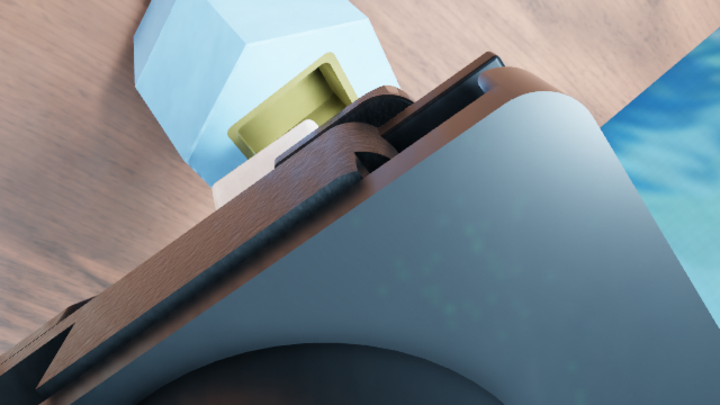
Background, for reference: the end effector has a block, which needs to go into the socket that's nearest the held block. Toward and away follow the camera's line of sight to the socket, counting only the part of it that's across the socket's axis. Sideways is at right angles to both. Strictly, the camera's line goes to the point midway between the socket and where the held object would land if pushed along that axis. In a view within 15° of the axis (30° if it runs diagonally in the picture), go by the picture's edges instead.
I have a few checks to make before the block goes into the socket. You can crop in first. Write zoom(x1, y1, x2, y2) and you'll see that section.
zoom(0, 0, 370, 370)
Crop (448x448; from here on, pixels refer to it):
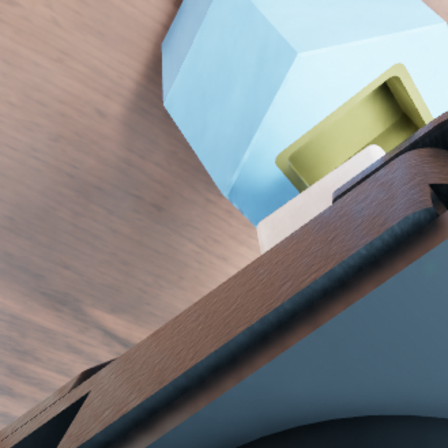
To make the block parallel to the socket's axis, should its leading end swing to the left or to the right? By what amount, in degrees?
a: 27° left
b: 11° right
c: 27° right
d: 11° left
d
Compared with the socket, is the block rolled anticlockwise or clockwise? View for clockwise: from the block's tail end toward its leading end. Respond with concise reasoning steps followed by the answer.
Across its leading end, its midline runs from (297, 266) to (414, 186)
Matched to the socket, that would run from (293, 262) to (417, 190)
So it's rolled about 6° anticlockwise
Final answer: Anticlockwise
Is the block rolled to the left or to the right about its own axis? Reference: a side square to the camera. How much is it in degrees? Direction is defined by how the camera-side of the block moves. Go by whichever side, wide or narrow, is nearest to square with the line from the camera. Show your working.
Across its leading end, its midline runs from (297, 266) to (414, 186)
Square to the camera, that would run from (285, 250) to (423, 203)
So it's rolled about 20° to the left
Final answer: Left, 20°
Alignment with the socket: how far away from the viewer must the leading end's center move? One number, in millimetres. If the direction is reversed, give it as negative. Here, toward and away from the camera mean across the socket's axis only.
9.3
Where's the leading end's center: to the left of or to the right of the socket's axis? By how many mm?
Left, 12.4 mm
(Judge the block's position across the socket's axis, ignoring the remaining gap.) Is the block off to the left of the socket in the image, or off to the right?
It's off to the left.
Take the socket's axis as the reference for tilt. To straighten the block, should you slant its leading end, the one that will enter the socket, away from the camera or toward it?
toward
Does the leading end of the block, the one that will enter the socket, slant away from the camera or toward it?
away
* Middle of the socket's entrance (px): (368, 155)
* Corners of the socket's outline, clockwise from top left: (284, 158), (396, 72), (442, 152), (343, 230)
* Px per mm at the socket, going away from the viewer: 2.9
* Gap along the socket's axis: 21.9 mm
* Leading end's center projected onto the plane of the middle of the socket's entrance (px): (308, 168)
